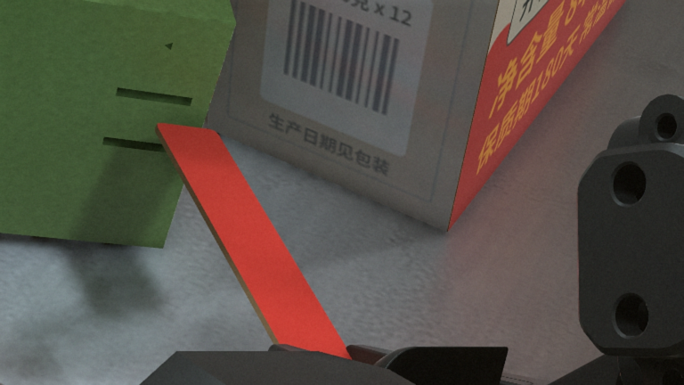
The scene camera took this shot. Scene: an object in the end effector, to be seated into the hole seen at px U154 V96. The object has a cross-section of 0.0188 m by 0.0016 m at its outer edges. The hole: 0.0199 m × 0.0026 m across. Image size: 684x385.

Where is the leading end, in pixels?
(184, 128)
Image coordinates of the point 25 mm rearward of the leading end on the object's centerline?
(222, 193)
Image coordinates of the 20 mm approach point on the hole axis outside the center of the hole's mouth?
(163, 144)
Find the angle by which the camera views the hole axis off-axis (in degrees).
36
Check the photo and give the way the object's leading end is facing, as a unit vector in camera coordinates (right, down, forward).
[-0.44, -0.67, 0.60]
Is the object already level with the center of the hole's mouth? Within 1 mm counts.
no
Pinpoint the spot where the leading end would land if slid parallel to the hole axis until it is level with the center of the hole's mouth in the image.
(180, 110)
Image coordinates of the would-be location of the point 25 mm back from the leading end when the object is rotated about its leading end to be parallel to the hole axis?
(197, 190)
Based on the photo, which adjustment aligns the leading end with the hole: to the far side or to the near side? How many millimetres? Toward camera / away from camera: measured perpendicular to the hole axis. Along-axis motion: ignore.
6.0 mm to the near side
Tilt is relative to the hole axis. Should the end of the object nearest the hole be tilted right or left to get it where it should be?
right
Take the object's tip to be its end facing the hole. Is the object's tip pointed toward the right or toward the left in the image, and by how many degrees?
Toward the left, 13°
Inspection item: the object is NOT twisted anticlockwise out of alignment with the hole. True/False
True
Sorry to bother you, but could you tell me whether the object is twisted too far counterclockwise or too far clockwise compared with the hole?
Clockwise
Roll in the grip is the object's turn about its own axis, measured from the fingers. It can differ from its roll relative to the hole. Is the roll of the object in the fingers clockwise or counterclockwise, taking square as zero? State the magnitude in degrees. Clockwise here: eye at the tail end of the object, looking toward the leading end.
0°
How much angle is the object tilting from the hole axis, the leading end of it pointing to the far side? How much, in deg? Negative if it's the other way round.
-8
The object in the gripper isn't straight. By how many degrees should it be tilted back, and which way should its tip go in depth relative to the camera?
8°, tip away from the camera
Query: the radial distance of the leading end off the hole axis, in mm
8.5
